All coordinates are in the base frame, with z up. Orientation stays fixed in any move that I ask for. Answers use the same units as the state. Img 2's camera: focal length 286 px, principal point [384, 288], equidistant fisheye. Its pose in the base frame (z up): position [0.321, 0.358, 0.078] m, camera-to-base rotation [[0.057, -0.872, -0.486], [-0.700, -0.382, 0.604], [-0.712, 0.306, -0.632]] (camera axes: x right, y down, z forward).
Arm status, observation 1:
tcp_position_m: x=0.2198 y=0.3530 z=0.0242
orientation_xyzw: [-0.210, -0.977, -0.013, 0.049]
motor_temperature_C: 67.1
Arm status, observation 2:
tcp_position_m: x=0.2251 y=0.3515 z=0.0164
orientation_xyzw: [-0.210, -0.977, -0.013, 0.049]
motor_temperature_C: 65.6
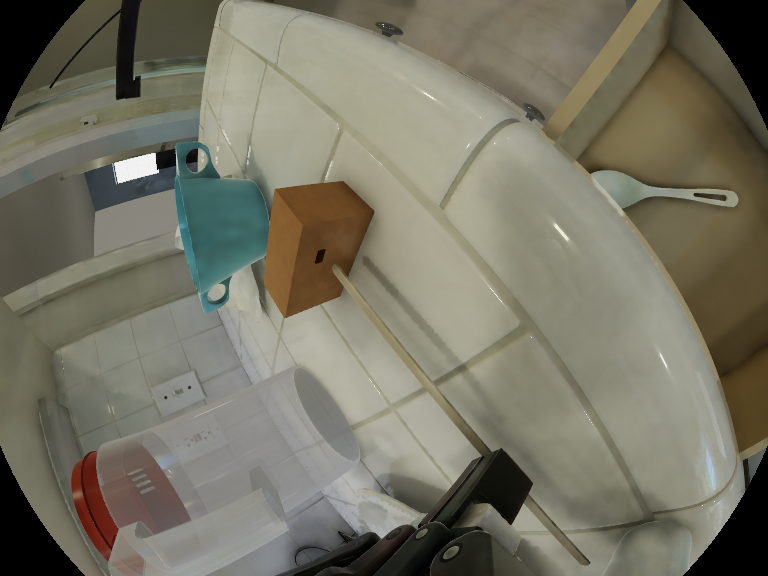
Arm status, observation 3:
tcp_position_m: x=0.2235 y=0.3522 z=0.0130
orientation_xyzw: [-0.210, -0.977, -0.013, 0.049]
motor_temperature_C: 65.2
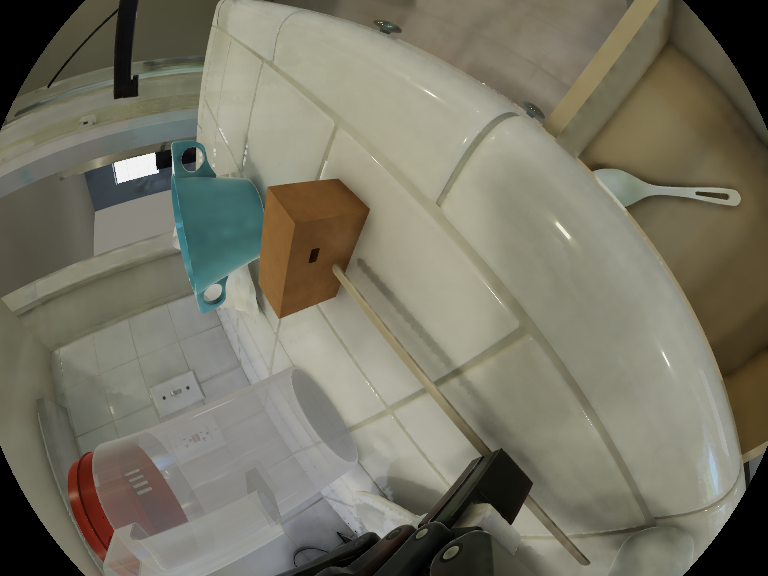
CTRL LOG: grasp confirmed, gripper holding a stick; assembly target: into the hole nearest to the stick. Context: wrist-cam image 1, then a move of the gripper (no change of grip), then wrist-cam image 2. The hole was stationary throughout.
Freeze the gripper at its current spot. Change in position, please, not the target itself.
x=0.0000 y=0.0000 z=0.0000
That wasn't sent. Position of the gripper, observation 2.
x=0.2251 y=0.3515 z=0.0164
